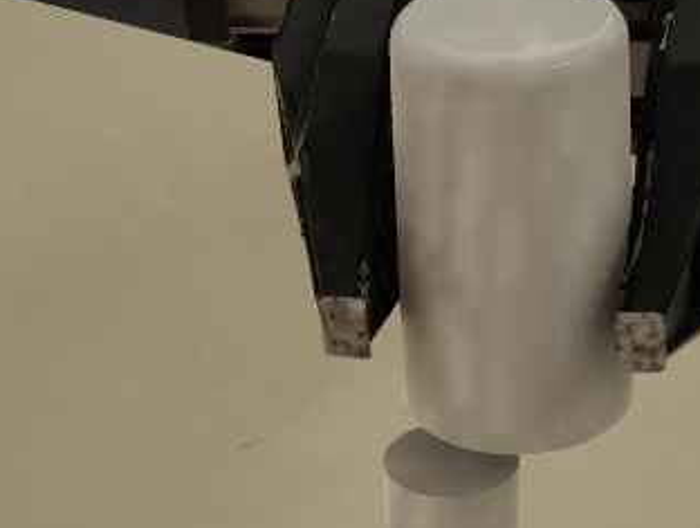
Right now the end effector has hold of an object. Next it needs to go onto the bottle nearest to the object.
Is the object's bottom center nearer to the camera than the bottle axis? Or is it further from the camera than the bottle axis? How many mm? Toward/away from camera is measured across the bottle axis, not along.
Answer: 0.3 mm nearer
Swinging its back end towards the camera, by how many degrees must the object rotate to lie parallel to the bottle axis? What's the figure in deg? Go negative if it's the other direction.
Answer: 0
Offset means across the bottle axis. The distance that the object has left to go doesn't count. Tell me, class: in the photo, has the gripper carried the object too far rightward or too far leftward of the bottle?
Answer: It has carried it too far rightward.
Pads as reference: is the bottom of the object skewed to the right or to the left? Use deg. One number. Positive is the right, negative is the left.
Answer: -1
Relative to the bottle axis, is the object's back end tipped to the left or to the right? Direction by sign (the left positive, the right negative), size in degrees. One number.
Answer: +1
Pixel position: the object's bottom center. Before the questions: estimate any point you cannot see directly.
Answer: (519, 392)
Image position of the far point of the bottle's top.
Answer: (451, 414)
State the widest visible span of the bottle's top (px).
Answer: 136
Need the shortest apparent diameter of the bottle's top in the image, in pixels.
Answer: 75
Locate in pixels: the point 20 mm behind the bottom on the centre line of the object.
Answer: (514, 223)
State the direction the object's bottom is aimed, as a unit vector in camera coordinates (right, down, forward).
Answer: [0.02, 0.83, 0.56]
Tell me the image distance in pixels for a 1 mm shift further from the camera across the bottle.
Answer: 5.3
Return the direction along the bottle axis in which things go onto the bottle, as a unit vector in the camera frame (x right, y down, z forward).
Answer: [0.00, 0.82, 0.57]
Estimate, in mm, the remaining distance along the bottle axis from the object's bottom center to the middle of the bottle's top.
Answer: 7.5 mm
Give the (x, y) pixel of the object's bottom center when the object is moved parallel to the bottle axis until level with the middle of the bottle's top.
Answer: (520, 452)
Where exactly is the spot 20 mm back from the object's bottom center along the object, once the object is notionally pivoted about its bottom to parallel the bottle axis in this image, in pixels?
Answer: (517, 223)
